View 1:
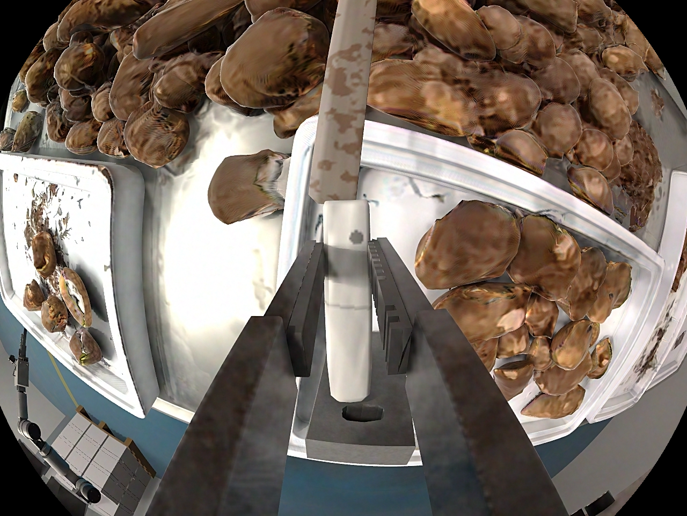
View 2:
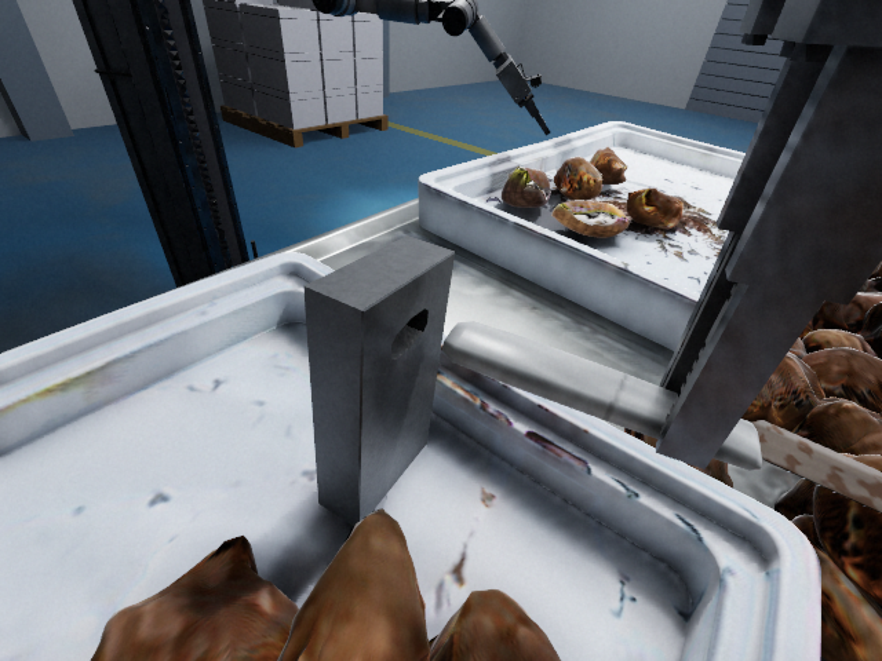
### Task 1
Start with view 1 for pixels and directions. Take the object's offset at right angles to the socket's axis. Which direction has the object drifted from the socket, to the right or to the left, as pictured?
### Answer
It has drifted to the left.
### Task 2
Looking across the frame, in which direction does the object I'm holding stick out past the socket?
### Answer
To the left.
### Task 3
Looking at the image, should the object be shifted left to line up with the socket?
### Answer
No
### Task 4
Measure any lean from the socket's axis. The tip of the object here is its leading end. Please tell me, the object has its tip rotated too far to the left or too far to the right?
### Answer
Too far to the right.
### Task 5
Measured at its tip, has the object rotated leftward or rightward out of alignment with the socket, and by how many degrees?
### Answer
Rightward, 4°
